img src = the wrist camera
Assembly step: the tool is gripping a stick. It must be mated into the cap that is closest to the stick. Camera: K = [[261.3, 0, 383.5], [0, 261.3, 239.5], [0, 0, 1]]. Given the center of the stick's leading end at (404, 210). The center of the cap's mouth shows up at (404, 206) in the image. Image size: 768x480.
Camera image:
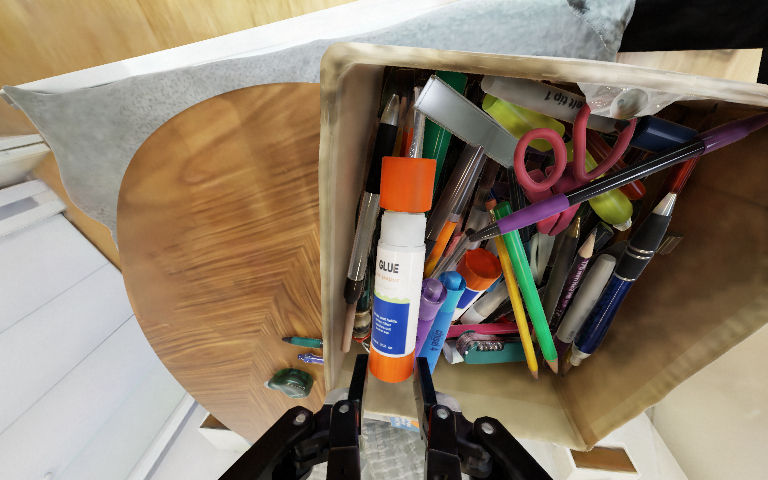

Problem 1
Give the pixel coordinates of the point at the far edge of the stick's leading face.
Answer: (404, 209)
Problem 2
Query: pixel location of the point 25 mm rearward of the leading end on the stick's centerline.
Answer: (401, 255)
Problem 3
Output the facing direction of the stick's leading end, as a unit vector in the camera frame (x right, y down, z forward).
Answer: [0.06, -0.98, -0.17]
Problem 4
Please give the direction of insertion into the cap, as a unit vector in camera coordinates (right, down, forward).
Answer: [0.06, -0.95, -0.30]
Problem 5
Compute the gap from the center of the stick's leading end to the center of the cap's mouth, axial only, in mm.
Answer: 2.4 mm
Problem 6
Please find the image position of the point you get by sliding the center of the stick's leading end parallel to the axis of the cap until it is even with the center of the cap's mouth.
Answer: (404, 206)
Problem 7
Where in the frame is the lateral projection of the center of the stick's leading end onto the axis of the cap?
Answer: (404, 211)
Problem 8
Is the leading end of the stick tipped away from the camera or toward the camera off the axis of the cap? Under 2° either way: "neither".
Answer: away
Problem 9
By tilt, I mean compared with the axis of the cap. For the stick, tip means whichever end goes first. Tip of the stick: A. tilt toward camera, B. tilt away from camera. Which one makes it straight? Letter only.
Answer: A
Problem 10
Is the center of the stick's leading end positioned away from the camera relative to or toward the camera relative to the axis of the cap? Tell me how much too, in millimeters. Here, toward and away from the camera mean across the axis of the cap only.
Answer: Unclear from this view: probably between 8.0 mm toward and 5.0 mm away. I'd look again from closer, or from another side.
